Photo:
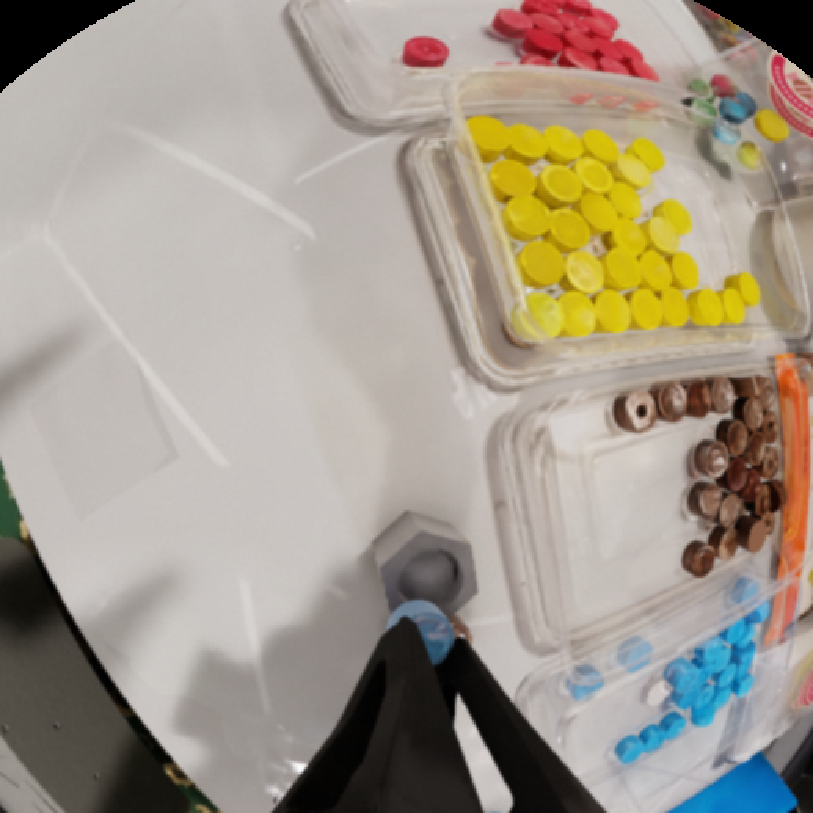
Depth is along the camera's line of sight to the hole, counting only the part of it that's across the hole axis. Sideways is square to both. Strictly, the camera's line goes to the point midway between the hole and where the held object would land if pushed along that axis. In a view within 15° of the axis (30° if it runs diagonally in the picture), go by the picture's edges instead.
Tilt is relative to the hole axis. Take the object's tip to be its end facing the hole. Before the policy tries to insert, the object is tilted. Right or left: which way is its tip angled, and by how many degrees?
Left, 5 degrees
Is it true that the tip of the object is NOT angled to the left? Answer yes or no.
no
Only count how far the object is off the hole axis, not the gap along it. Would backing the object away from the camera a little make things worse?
Yes
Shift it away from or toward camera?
Toward
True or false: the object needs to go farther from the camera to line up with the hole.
False
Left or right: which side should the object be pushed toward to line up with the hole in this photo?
right
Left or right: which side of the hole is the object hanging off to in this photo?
left
